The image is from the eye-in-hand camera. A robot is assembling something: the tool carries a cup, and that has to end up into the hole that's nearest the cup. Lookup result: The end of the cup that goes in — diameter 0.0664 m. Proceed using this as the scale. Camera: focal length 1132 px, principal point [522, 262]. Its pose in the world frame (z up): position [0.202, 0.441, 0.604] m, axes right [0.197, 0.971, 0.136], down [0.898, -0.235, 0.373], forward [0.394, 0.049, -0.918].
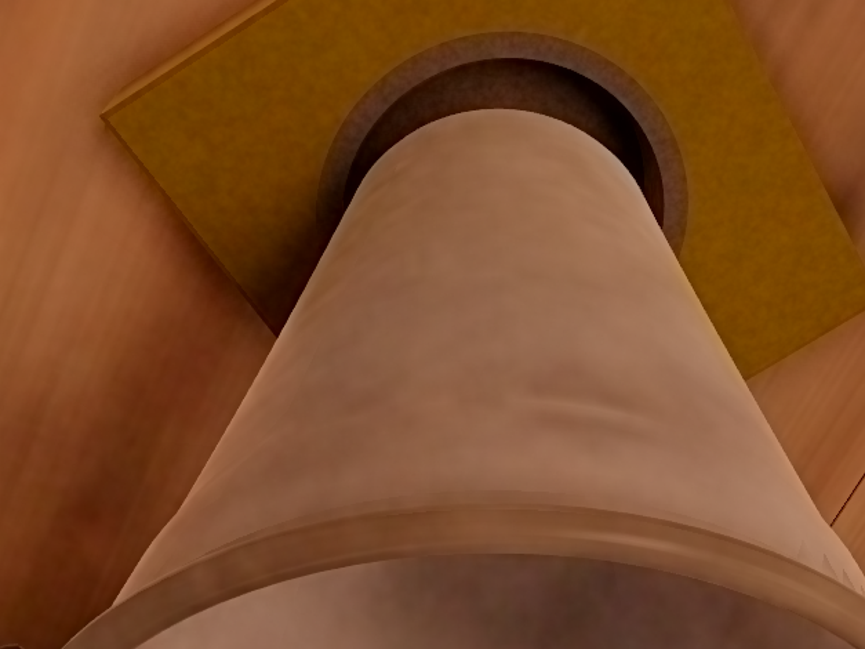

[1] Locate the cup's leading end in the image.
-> [499, 243]
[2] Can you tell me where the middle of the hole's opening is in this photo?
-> [506, 219]
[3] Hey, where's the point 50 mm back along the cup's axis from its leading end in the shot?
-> [498, 403]
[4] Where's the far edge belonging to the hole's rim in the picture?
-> [552, 355]
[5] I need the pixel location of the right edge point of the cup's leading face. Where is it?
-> [646, 207]
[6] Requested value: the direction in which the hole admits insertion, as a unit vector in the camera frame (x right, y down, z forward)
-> [-0.14, -0.37, 0.92]
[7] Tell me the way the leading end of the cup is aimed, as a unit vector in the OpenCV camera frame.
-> [-0.01, -0.54, 0.84]
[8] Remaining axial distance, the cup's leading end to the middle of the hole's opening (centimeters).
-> 1.60 cm
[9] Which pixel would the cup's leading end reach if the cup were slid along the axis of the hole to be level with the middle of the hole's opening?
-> [491, 217]
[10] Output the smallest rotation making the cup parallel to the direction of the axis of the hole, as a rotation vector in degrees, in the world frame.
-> [-9, -9, 0]
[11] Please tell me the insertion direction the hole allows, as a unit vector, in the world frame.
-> [0.00, 0.00, -1.00]
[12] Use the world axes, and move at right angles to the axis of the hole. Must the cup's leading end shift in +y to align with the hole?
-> Yes
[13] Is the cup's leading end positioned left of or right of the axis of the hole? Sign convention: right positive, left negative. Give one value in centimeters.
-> -0.29
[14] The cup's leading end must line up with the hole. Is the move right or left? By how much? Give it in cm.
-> Right, 0.29 cm
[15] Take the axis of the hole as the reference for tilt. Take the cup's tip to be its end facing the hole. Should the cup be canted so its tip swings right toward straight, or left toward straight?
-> Left
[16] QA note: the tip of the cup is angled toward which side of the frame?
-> Right
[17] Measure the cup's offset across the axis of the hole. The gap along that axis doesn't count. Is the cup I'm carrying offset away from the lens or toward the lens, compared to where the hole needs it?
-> It's offset toward the lens.
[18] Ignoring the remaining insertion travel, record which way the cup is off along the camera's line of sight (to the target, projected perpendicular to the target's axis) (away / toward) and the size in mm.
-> Toward, 1.6 mm
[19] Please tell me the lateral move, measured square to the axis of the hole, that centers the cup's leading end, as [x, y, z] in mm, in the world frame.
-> [1.3, 3.1, 0.0]
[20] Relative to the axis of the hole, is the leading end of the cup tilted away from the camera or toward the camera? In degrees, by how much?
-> Toward, 8 deg
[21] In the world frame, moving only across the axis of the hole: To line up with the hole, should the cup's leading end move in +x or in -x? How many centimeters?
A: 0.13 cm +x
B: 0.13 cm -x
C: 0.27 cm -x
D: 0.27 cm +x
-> A
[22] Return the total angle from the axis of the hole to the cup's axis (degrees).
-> 13 deg
